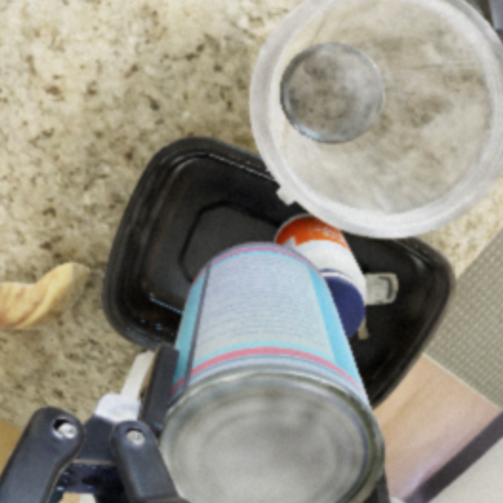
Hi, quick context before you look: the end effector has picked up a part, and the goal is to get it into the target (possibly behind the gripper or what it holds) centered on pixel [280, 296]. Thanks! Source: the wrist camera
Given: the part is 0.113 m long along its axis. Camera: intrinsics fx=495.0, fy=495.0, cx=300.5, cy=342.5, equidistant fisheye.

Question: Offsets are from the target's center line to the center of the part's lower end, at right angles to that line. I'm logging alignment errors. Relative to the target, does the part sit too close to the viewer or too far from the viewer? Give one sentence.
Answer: It sits too close to the viewer.

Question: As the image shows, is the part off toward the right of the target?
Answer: No

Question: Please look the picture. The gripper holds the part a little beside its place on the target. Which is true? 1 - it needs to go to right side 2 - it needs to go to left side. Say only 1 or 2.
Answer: 1

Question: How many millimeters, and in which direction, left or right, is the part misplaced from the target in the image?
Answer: 12.9 mm, left
